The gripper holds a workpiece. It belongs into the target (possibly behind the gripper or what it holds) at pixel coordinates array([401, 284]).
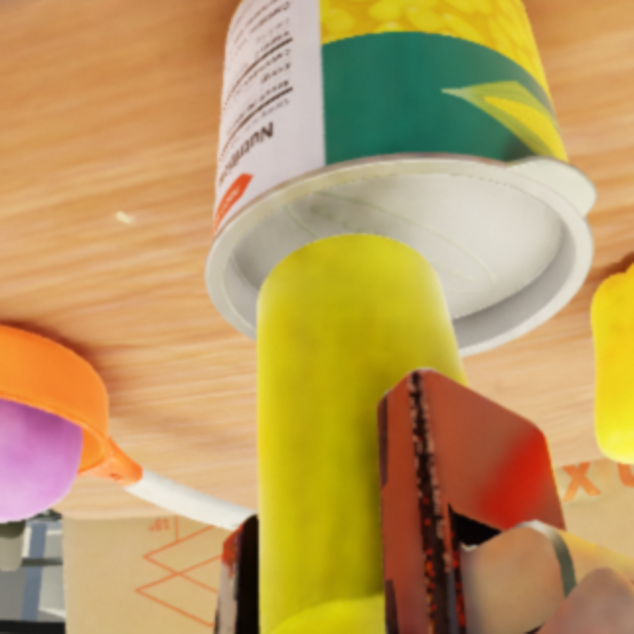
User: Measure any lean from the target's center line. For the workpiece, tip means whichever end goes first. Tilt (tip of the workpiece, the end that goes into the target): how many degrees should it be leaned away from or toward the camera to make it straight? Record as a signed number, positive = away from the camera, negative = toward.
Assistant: -18°
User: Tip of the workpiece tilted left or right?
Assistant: Left
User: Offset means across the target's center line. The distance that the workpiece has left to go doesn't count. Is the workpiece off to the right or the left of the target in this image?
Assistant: The left
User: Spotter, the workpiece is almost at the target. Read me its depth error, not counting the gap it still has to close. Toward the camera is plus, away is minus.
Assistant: +5.6 mm
